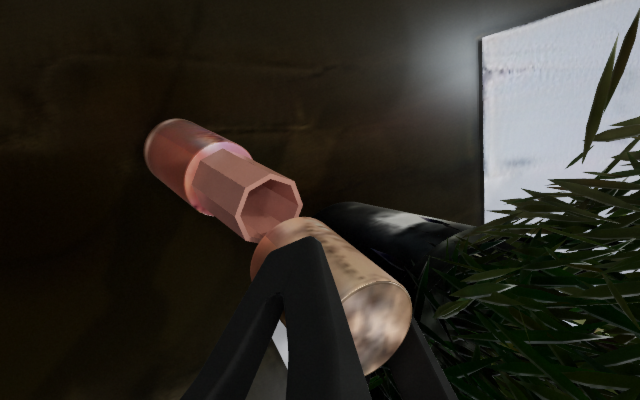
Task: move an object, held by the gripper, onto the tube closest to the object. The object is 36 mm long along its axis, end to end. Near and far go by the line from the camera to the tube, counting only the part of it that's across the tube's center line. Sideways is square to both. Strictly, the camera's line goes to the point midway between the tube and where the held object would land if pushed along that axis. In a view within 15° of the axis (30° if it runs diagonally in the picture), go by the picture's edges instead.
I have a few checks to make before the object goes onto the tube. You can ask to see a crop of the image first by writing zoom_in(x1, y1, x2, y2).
zoom_in(150, 90, 440, 380)
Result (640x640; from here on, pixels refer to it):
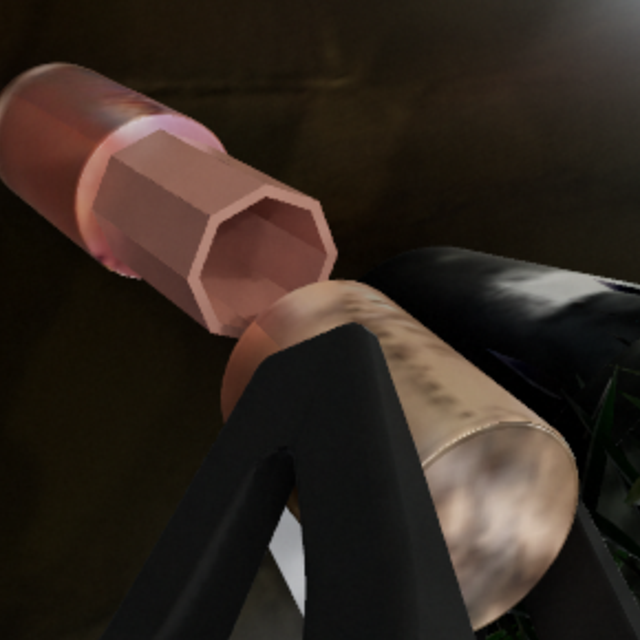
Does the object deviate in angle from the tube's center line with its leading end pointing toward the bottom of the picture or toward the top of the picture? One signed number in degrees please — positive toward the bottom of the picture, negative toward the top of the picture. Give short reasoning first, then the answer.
Leading end at [315, 374]
30 mm back along its center line: [448, 504]
If it were straight, that would be at [462, 482]
The difference has a component of 26.4 px toward the bottom of the picture
At about 9.72 px/mm, that's 26.4 / 9.72 = 2.7 mm
Its tail end leans asin(2.7 / 30) = 5° that way, so its leading end points toward the top of the picture
Final answer: -5
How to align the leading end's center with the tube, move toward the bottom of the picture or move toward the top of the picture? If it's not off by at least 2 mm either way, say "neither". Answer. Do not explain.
up
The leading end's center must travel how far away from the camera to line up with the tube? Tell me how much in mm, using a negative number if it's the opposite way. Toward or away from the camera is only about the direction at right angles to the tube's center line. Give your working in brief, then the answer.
Leading end at [315, 374], tube at [265, 265]
Gap along the axis ≈ 6.7 mm
Pushed straight on, it lands at [289, 354]
Its miss has a component of 70.3 px further from the camera
Scale that way ≈ 6.44 px/mm
Offset = 70.3 / 6.44 = 10.9 mm
Final answer: -10.9
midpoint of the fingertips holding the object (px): [408, 396]
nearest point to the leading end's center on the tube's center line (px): [292, 282]
